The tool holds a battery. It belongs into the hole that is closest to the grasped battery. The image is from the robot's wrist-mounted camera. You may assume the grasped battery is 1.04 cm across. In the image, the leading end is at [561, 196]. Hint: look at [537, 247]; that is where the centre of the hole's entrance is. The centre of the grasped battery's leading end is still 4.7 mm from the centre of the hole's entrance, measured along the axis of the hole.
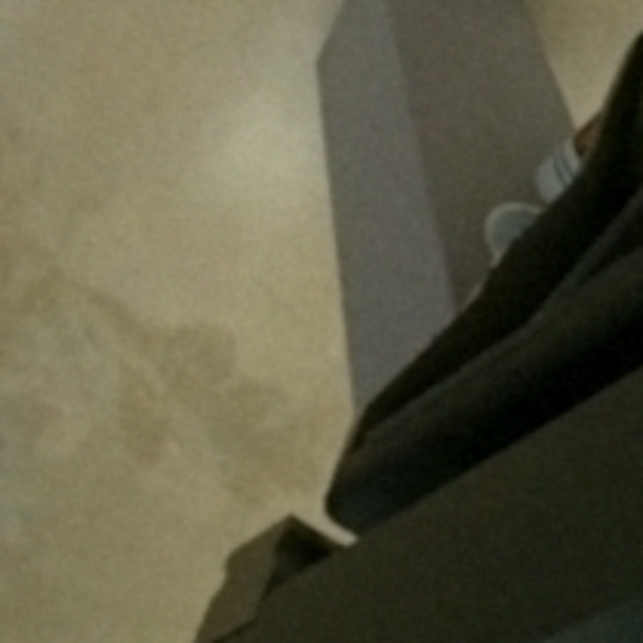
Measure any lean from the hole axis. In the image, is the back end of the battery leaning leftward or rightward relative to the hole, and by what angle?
Rightward, 14°
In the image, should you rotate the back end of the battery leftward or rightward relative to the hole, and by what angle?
Leftward, 14°
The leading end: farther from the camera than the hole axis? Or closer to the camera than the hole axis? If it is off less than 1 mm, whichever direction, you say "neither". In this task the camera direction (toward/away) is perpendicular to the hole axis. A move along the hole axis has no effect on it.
Farther
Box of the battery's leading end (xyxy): [534, 166, 587, 227]
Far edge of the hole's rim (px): [552, 220]
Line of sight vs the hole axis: 54 deg
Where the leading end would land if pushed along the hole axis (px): [547, 220]
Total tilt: 14 deg
